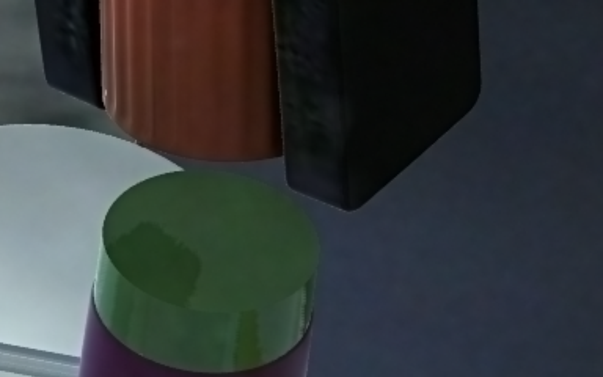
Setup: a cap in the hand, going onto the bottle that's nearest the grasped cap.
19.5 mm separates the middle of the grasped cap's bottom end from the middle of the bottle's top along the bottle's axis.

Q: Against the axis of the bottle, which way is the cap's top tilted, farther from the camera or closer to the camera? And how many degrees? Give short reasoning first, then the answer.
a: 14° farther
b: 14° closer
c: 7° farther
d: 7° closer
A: If it were straight, the cap would be seen about 51° from end-on
It's seen about 58° from end-on
Its top leans 58 - 51 = 7° farther from the camera, so its leading end points closer to the camera
Answer: c

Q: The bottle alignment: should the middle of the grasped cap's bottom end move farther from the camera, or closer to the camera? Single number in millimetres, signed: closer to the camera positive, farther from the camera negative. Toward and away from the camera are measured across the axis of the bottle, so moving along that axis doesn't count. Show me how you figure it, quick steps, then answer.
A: Leading end at (232, 93), bottle at (211, 239)
Gap along the axis ≈ 19.5 mm
Pushed straight on, it lands at (209, 254)
Its miss has a component of 14.4 px closer to the camera
Scale that way ≈ 6.93 px/mm
Offset = 14.4 / 6.93 = 2.1 mm
Answer: -2.1

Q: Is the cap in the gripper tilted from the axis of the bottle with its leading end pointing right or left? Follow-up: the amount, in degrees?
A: 7° right

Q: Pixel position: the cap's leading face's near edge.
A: (220, 165)

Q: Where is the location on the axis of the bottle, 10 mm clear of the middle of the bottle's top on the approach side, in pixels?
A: (222, 158)

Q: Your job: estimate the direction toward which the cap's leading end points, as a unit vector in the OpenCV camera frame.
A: [0.02, 0.81, 0.59]

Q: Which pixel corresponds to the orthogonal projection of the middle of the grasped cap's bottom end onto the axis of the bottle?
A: (234, 79)

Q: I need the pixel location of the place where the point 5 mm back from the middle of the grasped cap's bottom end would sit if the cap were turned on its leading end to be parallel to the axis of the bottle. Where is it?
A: (238, 50)
